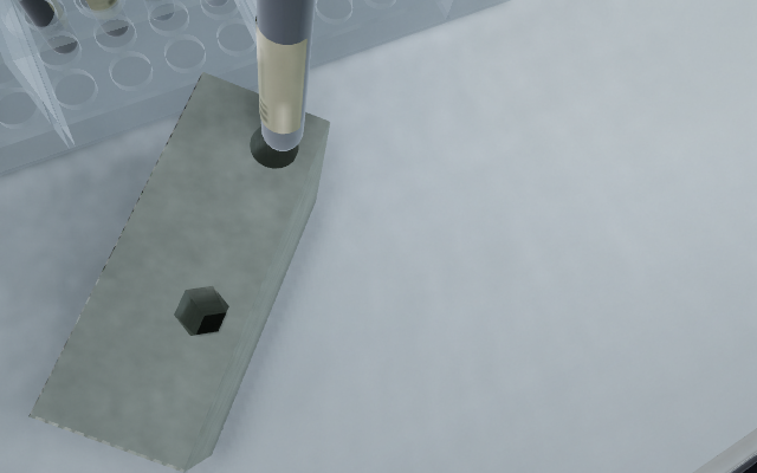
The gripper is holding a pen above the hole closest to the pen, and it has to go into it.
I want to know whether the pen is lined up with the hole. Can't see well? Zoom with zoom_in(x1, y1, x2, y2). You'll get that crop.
zoom_in(200, 50, 350, 200)
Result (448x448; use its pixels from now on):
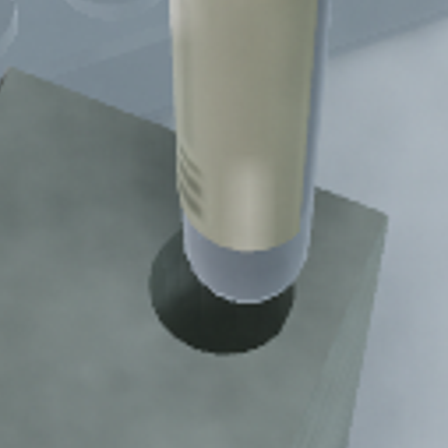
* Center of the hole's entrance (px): (224, 286)
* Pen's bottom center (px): (246, 258)
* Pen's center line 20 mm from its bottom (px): (249, 126)
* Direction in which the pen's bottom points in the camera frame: [-0.15, 0.31, 0.94]
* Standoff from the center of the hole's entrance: 2.1 mm
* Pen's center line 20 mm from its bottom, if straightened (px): (248, 139)
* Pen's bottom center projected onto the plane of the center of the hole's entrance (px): (246, 269)

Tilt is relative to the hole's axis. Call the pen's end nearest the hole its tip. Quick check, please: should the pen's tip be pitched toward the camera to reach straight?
No

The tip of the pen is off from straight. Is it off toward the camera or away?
toward

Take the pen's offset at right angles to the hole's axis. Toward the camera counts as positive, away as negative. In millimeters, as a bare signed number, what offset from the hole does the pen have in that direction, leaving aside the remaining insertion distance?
-1.5

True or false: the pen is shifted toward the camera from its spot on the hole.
False

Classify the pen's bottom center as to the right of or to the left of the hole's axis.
Right

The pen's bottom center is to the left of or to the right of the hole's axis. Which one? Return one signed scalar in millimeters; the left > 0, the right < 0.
-1.7

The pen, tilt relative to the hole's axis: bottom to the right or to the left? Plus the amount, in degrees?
Left, 0.1 deg
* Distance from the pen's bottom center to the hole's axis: 2.3 mm
